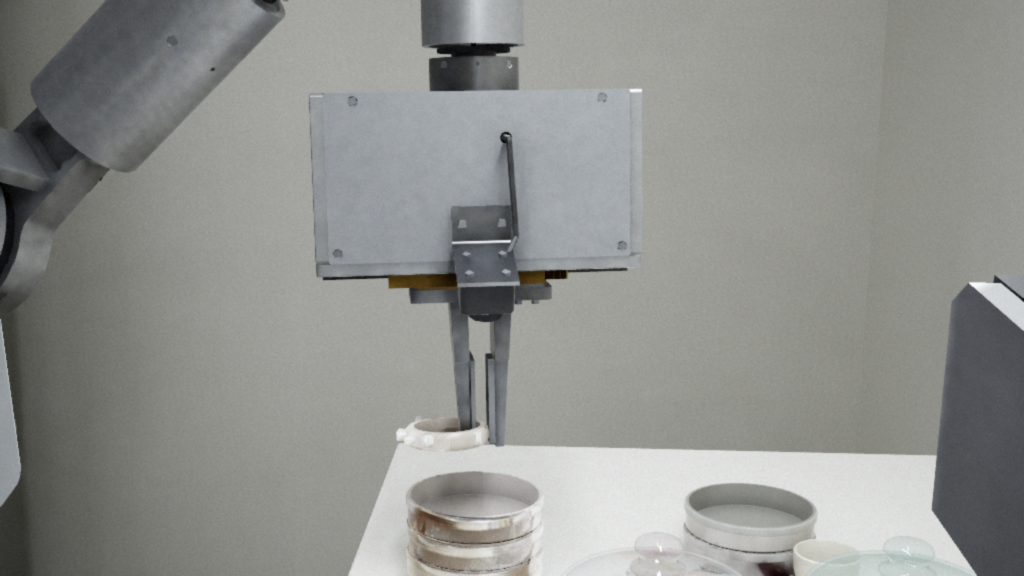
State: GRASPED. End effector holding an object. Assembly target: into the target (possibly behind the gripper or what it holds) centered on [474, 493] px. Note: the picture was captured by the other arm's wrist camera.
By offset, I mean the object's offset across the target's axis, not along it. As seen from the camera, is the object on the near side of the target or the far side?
near
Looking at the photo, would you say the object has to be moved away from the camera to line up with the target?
Yes
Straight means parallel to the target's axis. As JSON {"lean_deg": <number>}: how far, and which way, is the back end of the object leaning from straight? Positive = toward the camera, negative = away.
{"lean_deg": -4}
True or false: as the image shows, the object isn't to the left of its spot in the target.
False
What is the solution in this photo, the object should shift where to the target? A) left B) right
B
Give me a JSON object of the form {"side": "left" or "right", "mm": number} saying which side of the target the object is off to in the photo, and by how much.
{"side": "left", "mm": 13.8}
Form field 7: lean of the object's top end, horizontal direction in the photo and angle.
Left, 2°
